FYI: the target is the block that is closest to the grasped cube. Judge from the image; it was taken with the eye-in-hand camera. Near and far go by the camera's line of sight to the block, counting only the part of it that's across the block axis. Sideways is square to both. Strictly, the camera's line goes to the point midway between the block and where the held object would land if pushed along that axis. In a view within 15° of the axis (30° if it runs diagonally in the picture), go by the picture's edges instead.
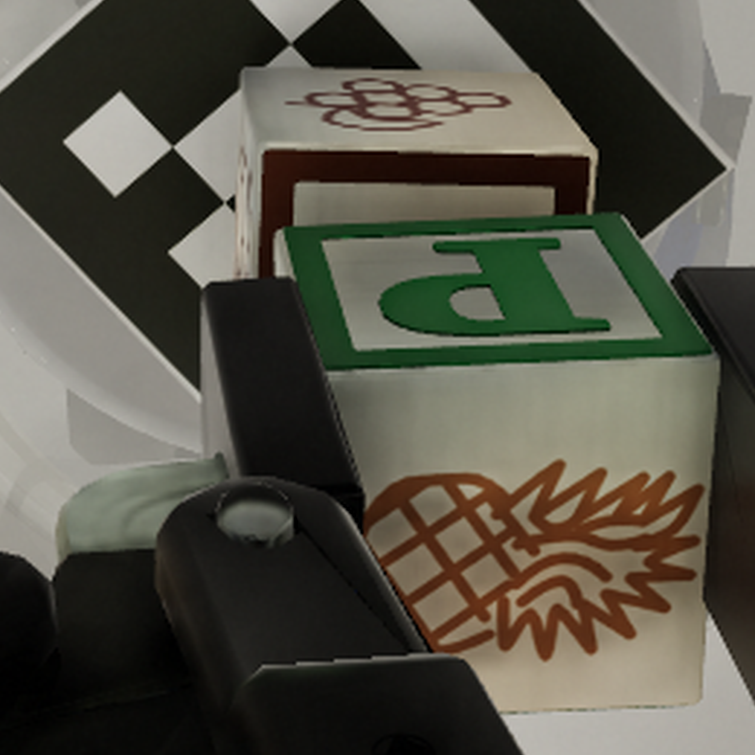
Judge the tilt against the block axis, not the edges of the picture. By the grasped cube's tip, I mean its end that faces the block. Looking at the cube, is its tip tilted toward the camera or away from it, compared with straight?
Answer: toward
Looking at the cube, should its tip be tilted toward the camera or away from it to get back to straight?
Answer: away
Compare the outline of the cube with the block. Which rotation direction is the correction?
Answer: Clockwise
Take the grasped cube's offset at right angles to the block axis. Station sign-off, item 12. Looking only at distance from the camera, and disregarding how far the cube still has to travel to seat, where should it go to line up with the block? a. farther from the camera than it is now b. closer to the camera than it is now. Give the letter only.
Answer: b
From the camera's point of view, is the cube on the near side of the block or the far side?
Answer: The far side.
